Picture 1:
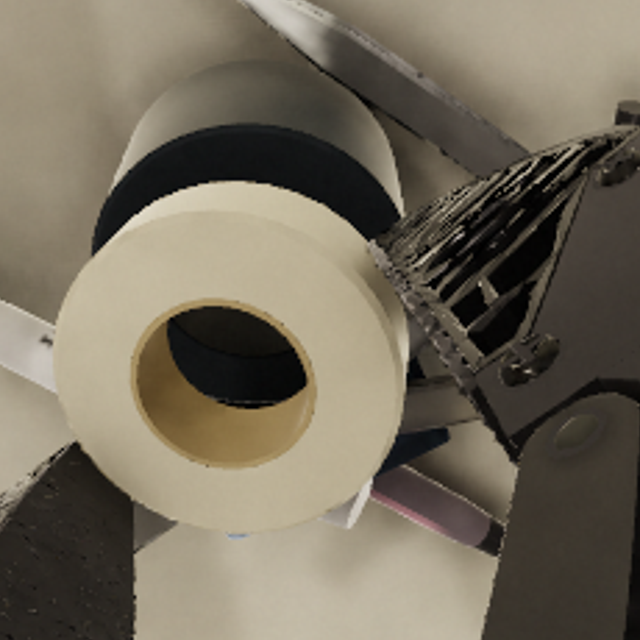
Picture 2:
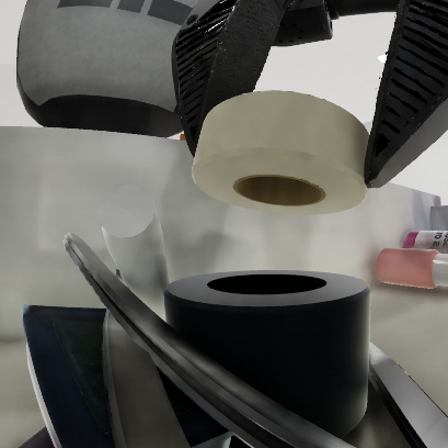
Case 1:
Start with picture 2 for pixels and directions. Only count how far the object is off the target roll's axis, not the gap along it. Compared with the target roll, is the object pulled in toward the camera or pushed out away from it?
Pushed out
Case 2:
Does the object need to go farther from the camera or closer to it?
Closer to the camera, by 1 mm.
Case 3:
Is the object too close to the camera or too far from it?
Too far
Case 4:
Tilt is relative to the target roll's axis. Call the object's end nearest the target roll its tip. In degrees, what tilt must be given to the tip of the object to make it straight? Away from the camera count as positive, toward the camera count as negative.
+11°
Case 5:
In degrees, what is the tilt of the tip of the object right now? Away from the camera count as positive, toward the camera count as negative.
-11°
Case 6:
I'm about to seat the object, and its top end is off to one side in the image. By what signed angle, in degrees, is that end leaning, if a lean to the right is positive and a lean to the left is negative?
6°
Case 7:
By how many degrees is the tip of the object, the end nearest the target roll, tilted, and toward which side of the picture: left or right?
6° to the left
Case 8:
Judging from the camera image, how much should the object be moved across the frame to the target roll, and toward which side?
3 mm toward the left
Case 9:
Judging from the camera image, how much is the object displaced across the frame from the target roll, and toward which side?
3 mm toward the right
